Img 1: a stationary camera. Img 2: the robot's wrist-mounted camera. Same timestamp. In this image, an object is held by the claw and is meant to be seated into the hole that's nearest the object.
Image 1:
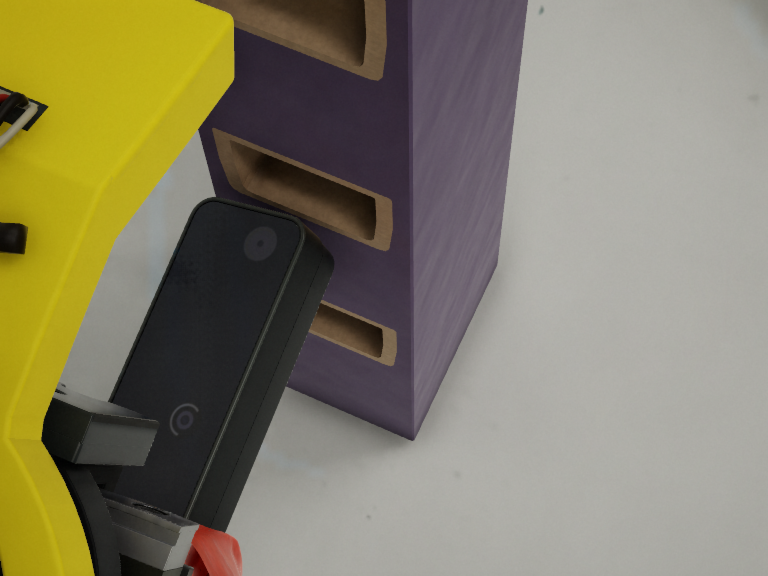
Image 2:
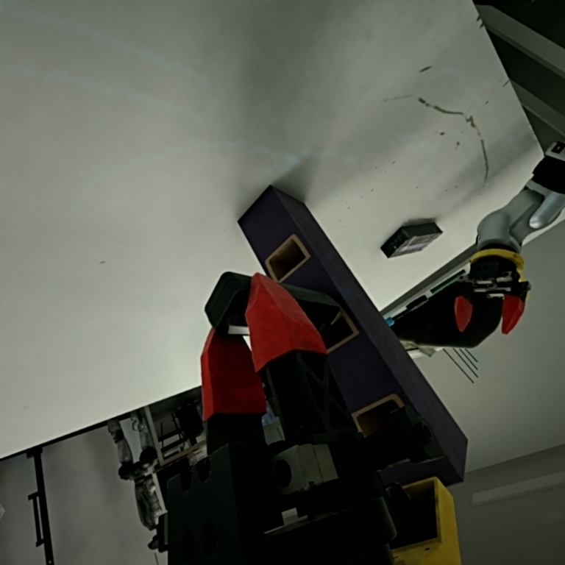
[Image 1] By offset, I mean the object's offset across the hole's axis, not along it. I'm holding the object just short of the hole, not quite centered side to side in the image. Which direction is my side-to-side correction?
Rightward.
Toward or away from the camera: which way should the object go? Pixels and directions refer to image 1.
Toward the camera
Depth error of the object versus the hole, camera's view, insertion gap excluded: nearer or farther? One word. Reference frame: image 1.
farther
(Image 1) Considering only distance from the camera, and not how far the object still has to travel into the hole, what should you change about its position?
Move it closer to the camera
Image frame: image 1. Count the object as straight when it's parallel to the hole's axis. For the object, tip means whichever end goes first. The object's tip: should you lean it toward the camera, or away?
away
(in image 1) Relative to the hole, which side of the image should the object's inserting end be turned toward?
Right
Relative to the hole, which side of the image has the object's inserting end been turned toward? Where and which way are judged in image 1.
Left
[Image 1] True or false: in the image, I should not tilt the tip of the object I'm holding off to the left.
True
